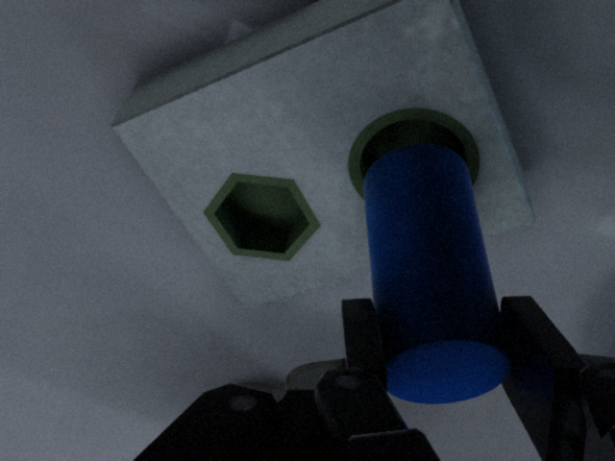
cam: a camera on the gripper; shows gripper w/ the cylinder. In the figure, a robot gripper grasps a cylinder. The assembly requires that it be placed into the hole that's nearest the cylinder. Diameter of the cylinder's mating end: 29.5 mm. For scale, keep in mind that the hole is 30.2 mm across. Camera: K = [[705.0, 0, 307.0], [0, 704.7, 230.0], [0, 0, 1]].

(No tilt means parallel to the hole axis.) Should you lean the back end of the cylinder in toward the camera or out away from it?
toward
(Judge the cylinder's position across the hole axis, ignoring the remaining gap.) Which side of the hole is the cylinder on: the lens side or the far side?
the far side
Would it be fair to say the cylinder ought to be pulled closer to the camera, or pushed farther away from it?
pulled
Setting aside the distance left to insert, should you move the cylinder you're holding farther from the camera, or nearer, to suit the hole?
Nearer
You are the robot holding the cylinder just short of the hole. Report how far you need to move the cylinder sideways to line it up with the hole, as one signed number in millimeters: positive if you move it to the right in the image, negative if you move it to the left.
-0.6 mm
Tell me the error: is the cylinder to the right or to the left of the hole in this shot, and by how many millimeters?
To the right, 0.6 millimeters
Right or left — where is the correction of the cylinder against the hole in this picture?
Left
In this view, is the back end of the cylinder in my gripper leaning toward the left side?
No
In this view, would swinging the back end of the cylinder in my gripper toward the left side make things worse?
No
